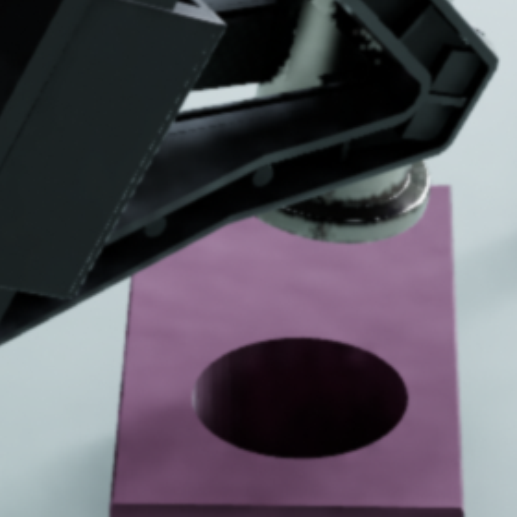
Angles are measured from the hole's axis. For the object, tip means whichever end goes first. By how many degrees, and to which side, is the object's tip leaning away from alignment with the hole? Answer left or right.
10.8 degrees, left

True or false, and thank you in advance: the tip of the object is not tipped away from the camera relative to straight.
False

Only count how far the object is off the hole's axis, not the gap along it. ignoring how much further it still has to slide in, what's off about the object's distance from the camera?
it's too close

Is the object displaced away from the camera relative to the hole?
No

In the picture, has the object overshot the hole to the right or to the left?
It has overshot to the right.

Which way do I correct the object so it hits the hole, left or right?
left
